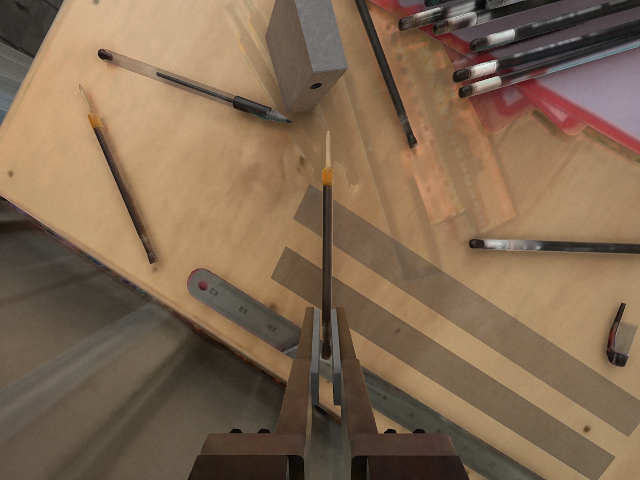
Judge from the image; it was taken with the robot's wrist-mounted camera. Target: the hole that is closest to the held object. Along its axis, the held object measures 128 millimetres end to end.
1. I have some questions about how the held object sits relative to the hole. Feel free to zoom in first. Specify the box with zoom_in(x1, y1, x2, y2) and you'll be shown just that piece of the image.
zoom_in(260, 40, 410, 190)
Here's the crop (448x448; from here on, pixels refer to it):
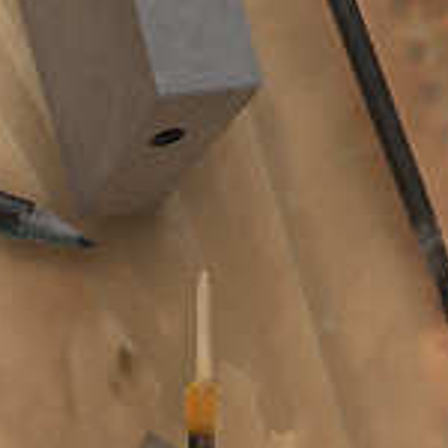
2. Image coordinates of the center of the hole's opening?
[167, 137]
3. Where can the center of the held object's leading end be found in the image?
[203, 272]
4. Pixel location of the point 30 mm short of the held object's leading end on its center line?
[202, 435]
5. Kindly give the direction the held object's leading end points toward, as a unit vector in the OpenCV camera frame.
[0.01, -1.00, -0.05]
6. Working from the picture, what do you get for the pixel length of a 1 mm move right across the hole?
5.5
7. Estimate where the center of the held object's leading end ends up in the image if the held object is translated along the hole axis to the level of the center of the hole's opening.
[167, 136]
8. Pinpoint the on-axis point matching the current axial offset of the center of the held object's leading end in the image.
[203, 272]
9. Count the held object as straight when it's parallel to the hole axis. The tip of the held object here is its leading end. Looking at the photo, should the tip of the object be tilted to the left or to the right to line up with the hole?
To the left.
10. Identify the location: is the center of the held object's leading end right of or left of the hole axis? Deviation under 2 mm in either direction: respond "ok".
ok
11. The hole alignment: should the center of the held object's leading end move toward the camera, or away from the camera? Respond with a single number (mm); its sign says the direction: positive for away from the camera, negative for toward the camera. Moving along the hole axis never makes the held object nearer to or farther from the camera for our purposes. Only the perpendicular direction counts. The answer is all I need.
+0.4
